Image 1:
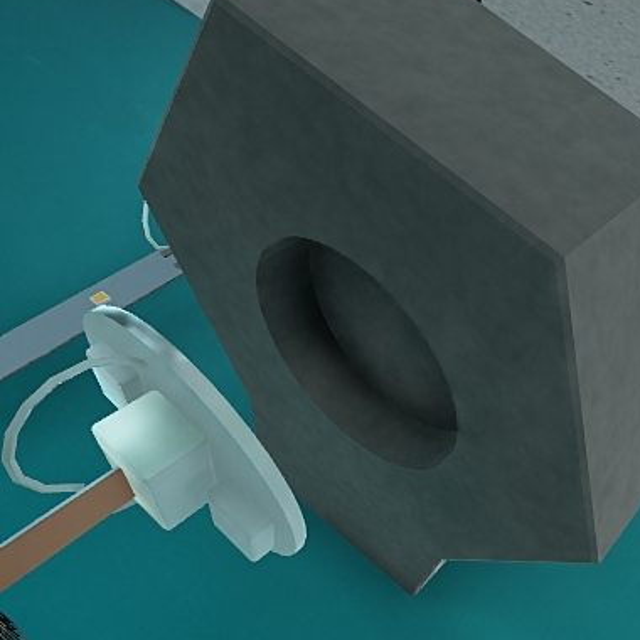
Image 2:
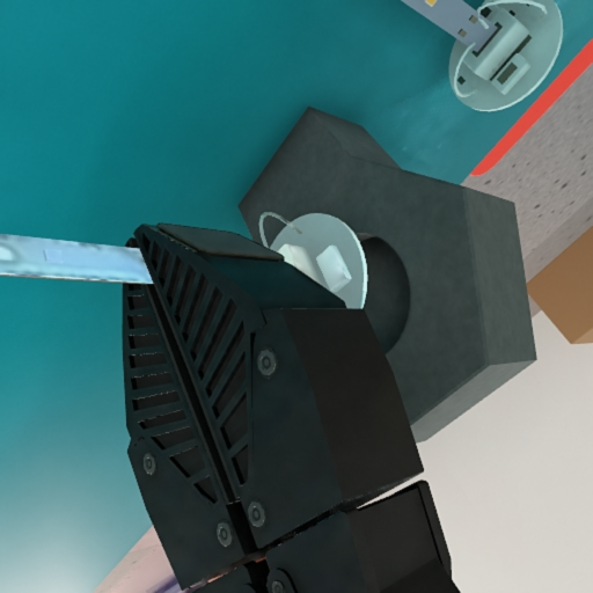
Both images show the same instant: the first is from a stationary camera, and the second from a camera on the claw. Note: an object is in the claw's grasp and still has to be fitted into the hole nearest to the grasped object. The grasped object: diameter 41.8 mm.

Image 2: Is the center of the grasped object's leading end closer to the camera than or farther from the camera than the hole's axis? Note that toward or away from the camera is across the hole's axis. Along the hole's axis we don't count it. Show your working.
Image 2: leading end at [312, 284], hole at [355, 298]
Image 1: leading end at [205, 435], hole at [352, 365]
Let g be the gap along the axis, d the offset away from image 2's camera, and s the offset downward in image 2
s ≈ -3.7 mm
In image 2 it looks 12.7 mm out along the axis: 0.63 g + 0.77 d + 0.01 s = 12.7
In image 1 it looks -4.1 mm across the axis (down is positive): 0.96 d + 0.27 s = -4.1
Solving: g = 24.2 mm, d = -3.2 mm
=> closer
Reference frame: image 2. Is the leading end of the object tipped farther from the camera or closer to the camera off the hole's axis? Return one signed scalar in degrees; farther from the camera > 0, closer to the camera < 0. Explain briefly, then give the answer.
If it were straight, the object would be seen about 44° from end-on
It's seen about 44° from end-on
Its back end leans 44 - 44 = 0°
=> 0
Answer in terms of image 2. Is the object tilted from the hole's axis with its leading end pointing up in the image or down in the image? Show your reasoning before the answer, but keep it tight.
Leading end at [312, 284]
50 mm back along its center line: [168, 264]
If it were straight, that would be at [168, 275]
The difference has a component of 10.7 px up in the image
At about 4.21 px/mm, that's 10.7 / 4.21 = 2.5 mm
Its back end leans asin(2.5 / 50) = 3° that way, so its leading end points down in the image
=> down
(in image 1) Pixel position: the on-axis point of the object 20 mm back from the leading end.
[65, 528]
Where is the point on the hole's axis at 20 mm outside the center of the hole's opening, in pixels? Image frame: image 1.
[252, 437]
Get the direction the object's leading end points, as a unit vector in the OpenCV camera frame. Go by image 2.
[0.70, 0.08, 0.71]
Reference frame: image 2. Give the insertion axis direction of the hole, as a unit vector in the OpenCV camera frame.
[0.71, 0.03, 0.71]
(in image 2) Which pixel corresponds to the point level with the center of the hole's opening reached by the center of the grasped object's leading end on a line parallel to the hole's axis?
[363, 287]
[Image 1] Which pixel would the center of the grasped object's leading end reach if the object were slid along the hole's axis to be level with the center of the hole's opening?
[330, 349]
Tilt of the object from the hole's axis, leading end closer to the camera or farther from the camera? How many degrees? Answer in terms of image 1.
closer, 3°
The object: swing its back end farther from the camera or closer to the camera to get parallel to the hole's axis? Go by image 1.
closer
